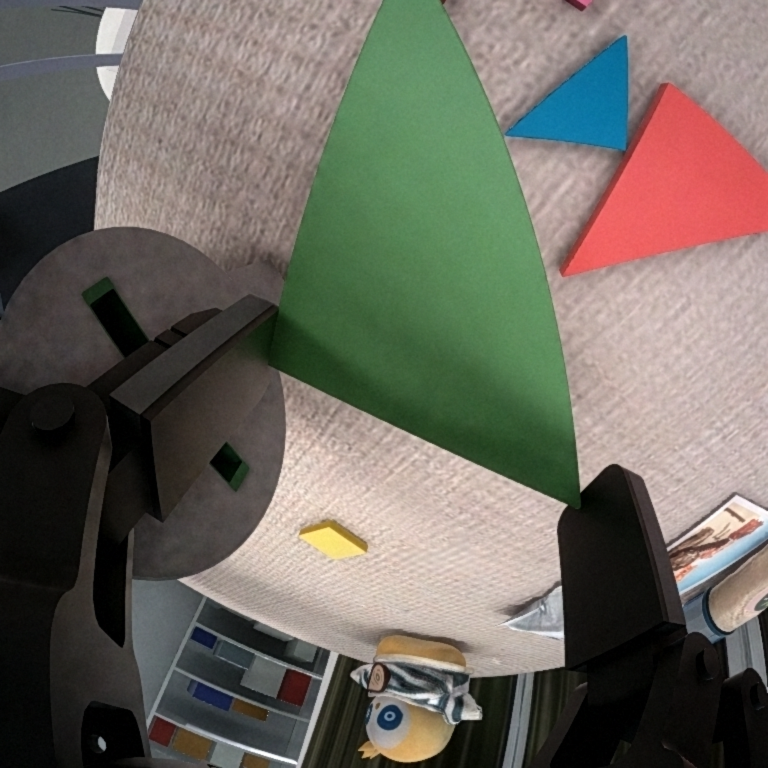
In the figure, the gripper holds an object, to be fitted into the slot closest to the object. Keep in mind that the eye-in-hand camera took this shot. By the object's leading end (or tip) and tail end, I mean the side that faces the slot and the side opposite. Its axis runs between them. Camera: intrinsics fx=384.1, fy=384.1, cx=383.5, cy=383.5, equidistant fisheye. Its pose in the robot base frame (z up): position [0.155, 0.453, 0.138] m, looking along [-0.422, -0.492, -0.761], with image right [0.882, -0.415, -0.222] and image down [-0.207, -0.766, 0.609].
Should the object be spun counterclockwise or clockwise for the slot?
Counterclockwise
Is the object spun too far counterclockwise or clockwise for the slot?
Clockwise
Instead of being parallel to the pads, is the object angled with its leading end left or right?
Left
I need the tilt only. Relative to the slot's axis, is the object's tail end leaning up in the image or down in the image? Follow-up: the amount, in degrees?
Down, 1 degree
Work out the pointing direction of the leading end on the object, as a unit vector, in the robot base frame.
[-1.00, 0.02, -0.01]
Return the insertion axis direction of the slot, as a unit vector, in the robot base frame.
[-1.00, 0.00, 0.00]
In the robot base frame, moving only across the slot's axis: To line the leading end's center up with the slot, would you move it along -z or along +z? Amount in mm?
+z, 2.5 mm
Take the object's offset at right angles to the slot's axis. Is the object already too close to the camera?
No
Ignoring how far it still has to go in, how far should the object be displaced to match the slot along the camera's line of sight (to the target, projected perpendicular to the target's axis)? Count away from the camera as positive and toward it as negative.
-2.9 mm
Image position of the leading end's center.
[273, 355]
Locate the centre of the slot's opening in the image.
[169, 392]
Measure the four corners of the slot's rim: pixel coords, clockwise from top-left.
[89, 304], [113, 288], [242, 461], [229, 483]
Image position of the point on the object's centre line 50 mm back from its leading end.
[539, 283]
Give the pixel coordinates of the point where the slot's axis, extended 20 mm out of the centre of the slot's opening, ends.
[217, 374]
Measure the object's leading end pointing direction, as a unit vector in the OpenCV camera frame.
[-0.89, 0.18, 0.42]
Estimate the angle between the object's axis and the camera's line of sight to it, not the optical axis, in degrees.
50 degrees
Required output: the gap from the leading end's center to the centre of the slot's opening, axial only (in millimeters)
34.3 mm
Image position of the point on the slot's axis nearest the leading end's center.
[263, 357]
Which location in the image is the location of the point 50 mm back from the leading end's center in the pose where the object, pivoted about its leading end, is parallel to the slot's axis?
[537, 275]
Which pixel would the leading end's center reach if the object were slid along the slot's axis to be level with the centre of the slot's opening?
[177, 390]
